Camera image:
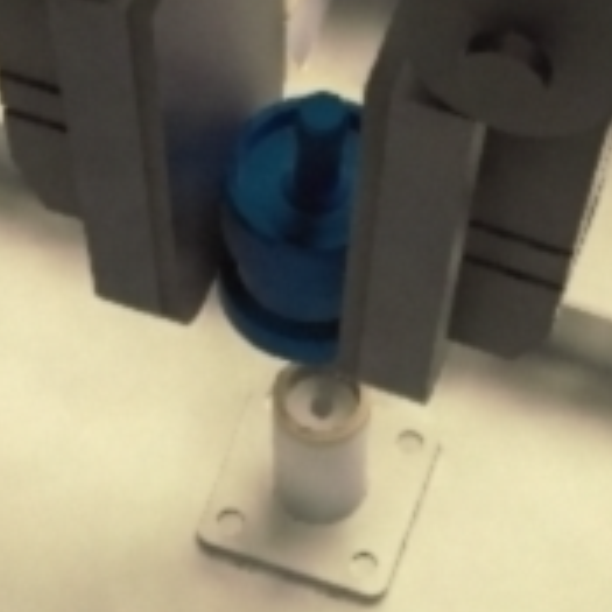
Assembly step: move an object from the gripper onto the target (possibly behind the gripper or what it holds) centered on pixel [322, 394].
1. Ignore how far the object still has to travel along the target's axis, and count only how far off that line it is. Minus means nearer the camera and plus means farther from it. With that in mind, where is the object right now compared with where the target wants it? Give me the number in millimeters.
+4 mm
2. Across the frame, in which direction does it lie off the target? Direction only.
left
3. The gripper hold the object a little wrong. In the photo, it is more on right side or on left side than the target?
Left side
